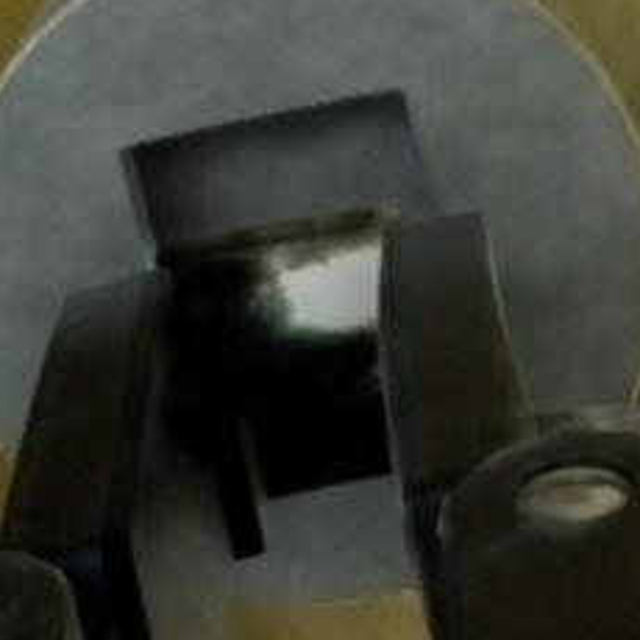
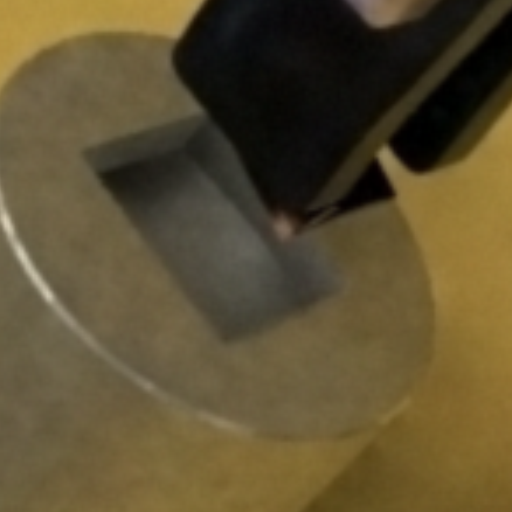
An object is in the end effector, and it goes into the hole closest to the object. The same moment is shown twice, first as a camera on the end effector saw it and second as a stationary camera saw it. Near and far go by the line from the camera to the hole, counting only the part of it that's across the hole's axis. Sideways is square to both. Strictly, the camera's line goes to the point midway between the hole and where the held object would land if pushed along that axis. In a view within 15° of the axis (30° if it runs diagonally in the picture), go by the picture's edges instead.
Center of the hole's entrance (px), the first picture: [304, 278]
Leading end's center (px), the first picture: [313, 350]
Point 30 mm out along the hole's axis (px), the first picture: [303, 461]
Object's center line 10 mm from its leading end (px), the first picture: [316, 440]
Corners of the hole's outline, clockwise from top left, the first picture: [116, 146], [415, 82], [485, 405], [196, 465]
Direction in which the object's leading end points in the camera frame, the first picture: [-0.02, -0.37, 0.93]
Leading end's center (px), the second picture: [289, 136]
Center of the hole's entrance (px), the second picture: [219, 220]
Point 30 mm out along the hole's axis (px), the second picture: [368, 38]
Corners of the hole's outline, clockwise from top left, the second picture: [77, 150], [216, 107], [358, 288], [222, 344]
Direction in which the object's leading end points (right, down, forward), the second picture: [-0.49, 0.50, 0.72]
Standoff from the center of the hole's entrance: 14 mm
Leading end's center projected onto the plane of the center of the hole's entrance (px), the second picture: [222, 217]
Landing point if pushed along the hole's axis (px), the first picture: [312, 274]

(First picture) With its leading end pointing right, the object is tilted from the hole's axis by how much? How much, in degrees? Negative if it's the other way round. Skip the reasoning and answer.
-1

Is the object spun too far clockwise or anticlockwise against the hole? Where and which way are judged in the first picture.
clockwise

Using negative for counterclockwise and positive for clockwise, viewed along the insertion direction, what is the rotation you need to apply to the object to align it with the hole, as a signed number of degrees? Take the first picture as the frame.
-2°

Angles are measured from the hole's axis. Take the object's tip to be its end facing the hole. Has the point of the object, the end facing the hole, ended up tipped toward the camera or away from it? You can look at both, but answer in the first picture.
Toward the camera

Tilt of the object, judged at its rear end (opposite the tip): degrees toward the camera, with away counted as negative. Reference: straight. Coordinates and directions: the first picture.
-11°

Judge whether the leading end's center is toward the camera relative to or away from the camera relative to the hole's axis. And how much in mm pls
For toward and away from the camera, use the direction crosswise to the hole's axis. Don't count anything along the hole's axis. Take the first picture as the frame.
0 mm
